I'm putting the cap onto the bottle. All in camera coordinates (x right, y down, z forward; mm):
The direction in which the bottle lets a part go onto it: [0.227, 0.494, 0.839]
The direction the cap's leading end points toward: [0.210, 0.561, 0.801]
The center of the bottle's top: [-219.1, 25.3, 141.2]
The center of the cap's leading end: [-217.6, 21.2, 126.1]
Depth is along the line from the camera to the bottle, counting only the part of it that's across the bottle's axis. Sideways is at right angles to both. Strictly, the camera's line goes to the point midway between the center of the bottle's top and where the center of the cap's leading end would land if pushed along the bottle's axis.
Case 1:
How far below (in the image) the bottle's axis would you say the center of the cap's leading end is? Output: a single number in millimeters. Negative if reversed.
3.1

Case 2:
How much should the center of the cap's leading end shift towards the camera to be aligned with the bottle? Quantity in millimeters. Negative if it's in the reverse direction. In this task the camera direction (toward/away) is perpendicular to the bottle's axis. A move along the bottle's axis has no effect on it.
-5.6

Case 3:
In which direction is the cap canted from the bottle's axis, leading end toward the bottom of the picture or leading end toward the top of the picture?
Down
